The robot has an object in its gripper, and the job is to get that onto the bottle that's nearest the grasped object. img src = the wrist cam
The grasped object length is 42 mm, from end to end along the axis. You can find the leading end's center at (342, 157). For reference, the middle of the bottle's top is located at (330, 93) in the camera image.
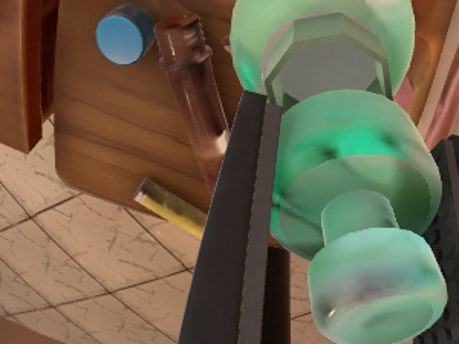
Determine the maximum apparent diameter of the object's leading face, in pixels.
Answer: 157 px
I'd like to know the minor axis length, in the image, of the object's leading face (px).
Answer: 124 px
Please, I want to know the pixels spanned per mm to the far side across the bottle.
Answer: 4.1
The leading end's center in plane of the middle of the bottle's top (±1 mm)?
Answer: no
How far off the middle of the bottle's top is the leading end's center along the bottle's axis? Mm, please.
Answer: 6.2 mm
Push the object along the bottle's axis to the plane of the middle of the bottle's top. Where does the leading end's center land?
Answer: (340, 141)
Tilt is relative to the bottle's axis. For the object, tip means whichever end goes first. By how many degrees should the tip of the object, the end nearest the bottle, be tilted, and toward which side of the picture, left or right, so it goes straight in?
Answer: 3° to the right
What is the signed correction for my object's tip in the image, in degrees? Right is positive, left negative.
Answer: 3°
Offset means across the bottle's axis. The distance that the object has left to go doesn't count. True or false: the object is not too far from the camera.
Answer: False
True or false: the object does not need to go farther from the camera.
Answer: True
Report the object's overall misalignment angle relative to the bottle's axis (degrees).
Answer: 3 degrees
